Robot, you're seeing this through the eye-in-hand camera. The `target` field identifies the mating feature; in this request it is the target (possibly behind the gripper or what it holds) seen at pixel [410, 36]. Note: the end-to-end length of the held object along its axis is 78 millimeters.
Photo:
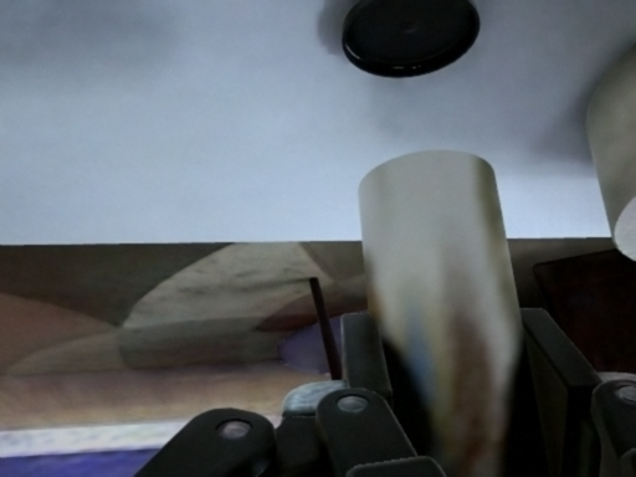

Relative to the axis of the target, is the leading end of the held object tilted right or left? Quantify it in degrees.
right, 0.6°
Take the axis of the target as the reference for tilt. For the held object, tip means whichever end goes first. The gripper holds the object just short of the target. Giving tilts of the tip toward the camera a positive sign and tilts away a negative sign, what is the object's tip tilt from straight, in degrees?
-2.1°
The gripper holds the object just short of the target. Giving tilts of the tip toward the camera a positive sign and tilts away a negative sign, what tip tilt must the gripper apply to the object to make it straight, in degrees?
+2.1°
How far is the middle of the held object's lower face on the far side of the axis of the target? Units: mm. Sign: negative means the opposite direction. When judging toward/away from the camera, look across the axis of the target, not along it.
9.8
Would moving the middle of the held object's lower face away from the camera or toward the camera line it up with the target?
toward
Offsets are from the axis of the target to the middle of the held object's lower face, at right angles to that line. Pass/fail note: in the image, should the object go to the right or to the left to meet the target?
To the right
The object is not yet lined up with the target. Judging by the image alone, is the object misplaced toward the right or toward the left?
Toward the left
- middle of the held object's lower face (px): (425, 186)
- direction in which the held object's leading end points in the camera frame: [-0.06, -0.90, 0.43]
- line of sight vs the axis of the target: 52.5°
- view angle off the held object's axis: 61.2°
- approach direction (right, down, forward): [-0.07, -0.91, 0.40]
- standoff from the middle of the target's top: 35.1 mm
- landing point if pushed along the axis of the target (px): (407, 62)
